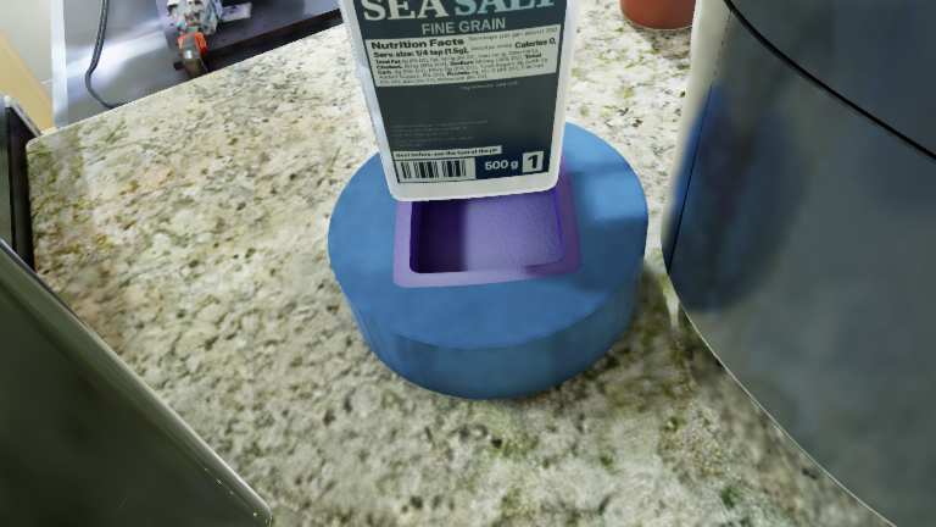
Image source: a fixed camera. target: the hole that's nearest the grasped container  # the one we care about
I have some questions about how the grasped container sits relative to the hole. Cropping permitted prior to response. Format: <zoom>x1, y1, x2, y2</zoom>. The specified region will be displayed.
<zoom>180, 0, 640, 460</zoom>
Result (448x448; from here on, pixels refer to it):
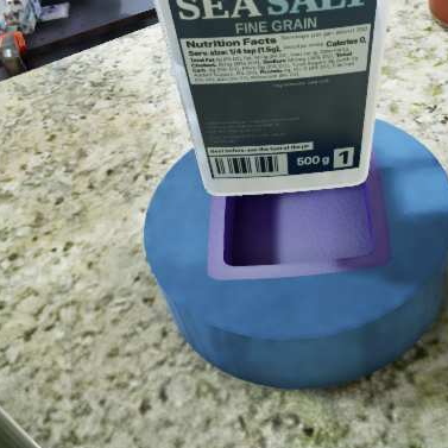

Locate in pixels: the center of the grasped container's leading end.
(282, 129)

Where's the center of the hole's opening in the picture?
(296, 205)

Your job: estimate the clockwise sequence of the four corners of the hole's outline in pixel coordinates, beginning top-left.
(227, 163), (361, 149), (376, 256), (221, 269)

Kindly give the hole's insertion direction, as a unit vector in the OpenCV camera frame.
[0.12, 0.63, 0.77]

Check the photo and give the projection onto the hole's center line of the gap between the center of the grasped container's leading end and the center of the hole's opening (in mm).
46.6

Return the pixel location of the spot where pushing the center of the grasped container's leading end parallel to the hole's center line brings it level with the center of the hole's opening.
(292, 199)

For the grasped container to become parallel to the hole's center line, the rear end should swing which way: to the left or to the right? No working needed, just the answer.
left

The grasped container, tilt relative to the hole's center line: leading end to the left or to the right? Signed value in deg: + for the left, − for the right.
2.9

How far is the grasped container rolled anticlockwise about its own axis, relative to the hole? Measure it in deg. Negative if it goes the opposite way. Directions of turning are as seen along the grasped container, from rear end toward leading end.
1.7

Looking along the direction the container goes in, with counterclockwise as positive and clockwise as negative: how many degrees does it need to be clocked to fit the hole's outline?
-1.7°

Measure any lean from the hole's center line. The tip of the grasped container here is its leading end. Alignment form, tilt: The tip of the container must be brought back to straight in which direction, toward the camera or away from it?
The tip must be brought back 12.5° toward the camera.

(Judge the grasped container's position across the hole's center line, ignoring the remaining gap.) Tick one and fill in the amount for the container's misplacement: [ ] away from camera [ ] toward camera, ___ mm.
Away from camera, 5.2 mm

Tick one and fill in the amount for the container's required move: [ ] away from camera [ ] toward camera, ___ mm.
Toward camera, 5.2 mm

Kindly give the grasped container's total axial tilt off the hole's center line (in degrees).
12.9

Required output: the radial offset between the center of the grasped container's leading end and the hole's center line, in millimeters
5.3
